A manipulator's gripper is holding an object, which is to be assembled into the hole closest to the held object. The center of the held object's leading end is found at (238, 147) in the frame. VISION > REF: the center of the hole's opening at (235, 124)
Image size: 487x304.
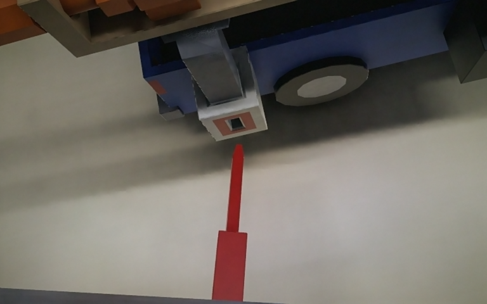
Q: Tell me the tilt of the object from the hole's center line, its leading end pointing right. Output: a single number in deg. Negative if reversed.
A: 14
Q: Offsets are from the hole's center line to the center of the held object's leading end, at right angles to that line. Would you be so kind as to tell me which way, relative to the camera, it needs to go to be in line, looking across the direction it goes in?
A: Away from the camera
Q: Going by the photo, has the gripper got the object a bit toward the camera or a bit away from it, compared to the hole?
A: A bit toward the camera, 3.7 mm.
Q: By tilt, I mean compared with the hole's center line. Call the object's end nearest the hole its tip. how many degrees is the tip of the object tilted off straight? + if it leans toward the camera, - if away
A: -14°
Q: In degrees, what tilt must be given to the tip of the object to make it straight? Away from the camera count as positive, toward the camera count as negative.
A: -14°
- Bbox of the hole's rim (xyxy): [226, 117, 244, 130]
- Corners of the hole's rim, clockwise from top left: (226, 120), (239, 117), (244, 127), (231, 130)
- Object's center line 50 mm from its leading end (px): (227, 284)
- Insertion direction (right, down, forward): [-0.19, -0.95, 0.26]
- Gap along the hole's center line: 10.5 mm
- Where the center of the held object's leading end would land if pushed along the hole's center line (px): (233, 121)
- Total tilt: 20°
